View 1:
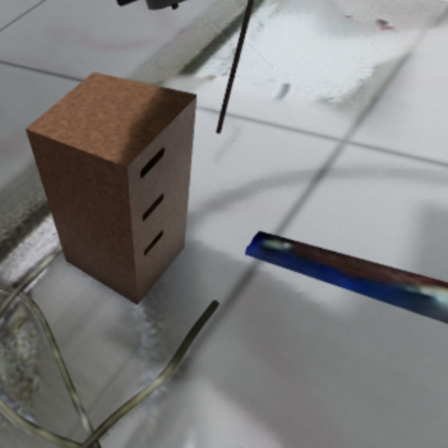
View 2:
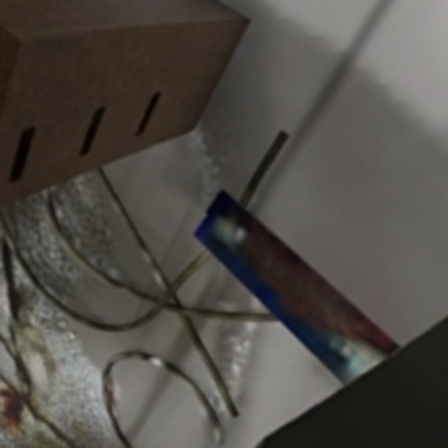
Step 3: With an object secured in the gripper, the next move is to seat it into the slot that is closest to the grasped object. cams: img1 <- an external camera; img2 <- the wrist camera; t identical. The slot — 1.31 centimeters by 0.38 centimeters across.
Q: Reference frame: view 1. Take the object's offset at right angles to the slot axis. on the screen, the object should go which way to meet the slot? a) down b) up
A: a

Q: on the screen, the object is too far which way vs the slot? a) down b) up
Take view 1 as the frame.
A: b

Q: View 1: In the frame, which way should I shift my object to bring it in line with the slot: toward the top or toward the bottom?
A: bottom

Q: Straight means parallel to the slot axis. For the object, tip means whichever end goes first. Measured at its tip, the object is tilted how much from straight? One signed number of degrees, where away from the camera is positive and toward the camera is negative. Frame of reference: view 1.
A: +7°

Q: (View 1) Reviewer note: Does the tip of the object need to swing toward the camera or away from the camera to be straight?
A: The tip needs to swing 7° toward the camera.

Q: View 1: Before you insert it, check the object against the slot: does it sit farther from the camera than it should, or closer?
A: Farther

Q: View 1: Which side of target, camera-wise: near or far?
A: Far.

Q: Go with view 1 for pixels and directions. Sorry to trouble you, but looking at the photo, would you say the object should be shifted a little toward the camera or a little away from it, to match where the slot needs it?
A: toward

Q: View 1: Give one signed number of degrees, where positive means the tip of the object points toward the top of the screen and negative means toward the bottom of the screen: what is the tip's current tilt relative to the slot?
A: -6

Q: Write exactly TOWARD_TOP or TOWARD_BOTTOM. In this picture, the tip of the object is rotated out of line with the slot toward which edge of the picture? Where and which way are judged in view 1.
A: TOWARD_BOTTOM

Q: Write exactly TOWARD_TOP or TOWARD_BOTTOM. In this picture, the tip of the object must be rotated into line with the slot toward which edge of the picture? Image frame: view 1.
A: TOWARD_TOP
